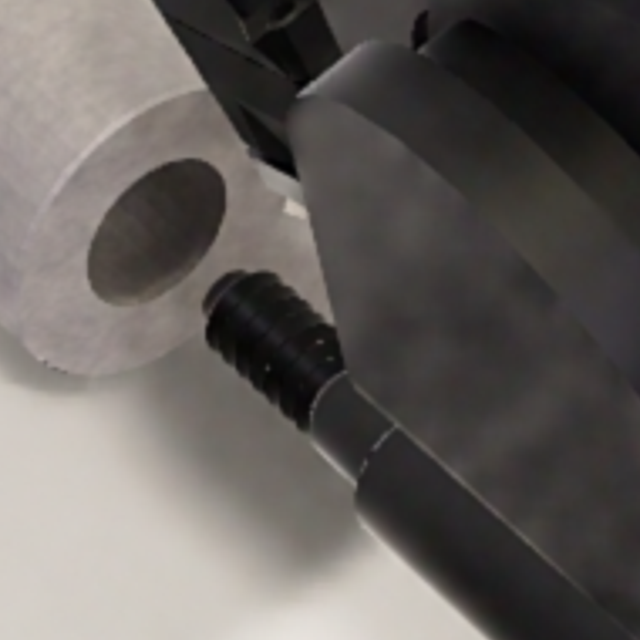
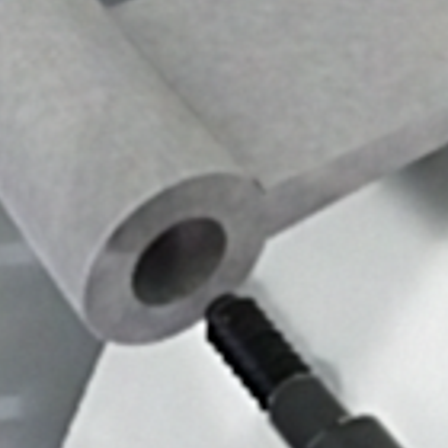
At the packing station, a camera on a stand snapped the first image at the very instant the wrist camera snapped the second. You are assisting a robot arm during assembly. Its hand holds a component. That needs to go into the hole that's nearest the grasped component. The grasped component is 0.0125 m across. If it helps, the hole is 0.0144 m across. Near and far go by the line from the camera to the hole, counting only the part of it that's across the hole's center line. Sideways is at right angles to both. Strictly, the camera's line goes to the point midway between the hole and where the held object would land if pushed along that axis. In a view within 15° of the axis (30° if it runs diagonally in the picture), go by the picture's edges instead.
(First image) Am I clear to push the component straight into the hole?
Yes. It's lined up and straight, so slide it straight in.
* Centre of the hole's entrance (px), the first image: (157,232)
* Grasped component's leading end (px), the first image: (227,296)
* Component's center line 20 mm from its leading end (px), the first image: (375,431)
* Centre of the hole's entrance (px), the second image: (179,262)
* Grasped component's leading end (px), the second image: (221,308)
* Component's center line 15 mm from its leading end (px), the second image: (287,391)
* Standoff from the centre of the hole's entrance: 9.3 mm
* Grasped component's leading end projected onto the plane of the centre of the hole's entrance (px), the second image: (183,261)
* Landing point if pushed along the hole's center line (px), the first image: (159,236)
